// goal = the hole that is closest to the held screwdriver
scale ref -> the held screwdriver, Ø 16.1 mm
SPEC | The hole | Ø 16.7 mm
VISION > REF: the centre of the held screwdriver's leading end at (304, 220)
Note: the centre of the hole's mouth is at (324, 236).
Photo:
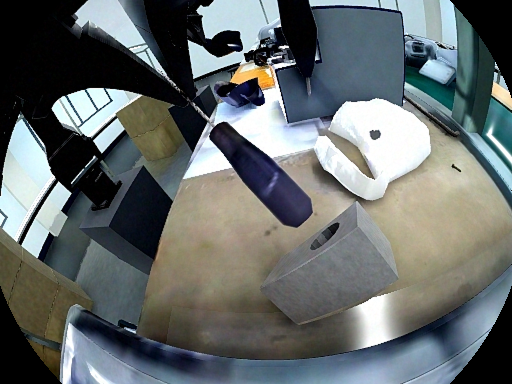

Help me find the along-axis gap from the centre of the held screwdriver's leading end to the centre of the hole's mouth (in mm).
11 mm

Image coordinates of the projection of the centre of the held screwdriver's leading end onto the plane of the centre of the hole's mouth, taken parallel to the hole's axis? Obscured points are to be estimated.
(321, 239)

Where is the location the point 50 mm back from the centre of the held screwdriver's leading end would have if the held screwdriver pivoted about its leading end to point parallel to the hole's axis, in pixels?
(226, 137)

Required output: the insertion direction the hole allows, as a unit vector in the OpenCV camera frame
[0.67, 0.72, -0.15]

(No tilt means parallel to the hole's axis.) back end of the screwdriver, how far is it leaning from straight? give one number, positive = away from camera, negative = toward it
+2°

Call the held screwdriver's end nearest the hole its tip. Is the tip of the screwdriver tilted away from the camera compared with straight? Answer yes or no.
no

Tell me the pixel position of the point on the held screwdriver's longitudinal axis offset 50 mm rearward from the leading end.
(227, 139)

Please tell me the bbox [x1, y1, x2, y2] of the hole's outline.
[309, 222, 339, 250]

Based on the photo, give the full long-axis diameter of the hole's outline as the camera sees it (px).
39 px

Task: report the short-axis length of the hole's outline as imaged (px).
10 px

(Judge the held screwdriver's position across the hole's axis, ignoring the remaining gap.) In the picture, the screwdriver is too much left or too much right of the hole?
Too much left

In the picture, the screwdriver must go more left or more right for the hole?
More right

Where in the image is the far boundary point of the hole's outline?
(321, 232)

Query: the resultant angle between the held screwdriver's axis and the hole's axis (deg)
2°
